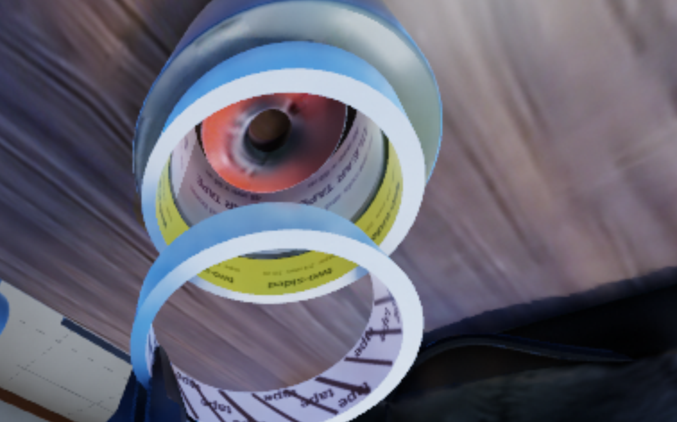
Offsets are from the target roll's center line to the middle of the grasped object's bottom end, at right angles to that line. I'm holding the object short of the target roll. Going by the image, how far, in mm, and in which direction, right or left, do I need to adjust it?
1 mm, right
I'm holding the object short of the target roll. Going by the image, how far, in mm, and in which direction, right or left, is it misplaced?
1 mm, left
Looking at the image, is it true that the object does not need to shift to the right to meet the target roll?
No
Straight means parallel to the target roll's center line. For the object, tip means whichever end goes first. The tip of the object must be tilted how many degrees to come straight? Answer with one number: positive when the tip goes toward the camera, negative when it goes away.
+14°
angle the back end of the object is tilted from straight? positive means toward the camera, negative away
+14°
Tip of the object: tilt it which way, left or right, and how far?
11° to the right
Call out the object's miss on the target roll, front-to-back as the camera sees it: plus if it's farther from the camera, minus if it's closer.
+33 mm
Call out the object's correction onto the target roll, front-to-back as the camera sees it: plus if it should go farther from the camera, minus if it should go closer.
-33 mm
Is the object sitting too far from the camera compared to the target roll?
Yes
